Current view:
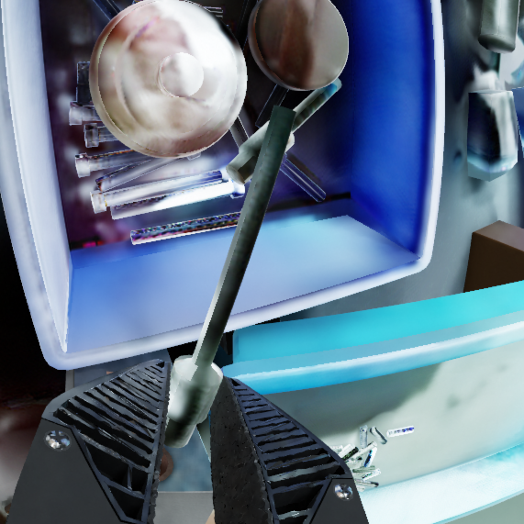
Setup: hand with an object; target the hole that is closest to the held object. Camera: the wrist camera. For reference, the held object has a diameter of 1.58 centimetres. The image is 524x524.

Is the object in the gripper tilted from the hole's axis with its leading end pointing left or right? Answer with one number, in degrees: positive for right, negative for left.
-1
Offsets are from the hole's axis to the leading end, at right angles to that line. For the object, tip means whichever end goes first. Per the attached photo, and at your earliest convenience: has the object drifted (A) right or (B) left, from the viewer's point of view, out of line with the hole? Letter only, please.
A
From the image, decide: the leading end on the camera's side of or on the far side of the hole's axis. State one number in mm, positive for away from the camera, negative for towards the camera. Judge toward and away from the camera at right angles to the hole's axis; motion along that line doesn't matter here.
+7.7
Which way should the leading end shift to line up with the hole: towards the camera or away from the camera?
Towards
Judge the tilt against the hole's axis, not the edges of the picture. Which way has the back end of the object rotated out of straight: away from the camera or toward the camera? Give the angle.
Toward the camera, 2°
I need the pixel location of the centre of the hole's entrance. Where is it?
(140, 459)
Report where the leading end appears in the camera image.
(172, 436)
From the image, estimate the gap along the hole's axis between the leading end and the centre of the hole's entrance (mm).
8.0
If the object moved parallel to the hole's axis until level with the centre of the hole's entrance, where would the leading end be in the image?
(167, 452)
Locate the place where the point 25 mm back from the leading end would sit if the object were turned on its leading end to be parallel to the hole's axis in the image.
(193, 380)
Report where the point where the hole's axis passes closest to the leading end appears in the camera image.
(145, 443)
